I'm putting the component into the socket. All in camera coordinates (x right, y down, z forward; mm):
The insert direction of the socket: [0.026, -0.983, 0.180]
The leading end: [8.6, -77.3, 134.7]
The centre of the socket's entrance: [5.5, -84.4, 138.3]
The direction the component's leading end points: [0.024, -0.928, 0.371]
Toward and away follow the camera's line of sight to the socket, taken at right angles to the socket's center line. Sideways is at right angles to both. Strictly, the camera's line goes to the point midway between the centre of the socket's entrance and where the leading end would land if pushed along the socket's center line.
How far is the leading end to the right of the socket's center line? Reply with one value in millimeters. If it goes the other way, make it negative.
3.4

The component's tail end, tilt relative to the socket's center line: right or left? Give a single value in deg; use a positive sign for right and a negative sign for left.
0

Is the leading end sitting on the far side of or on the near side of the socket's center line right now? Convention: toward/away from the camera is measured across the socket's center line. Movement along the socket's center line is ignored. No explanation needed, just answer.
near side

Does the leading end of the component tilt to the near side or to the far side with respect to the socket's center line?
far side
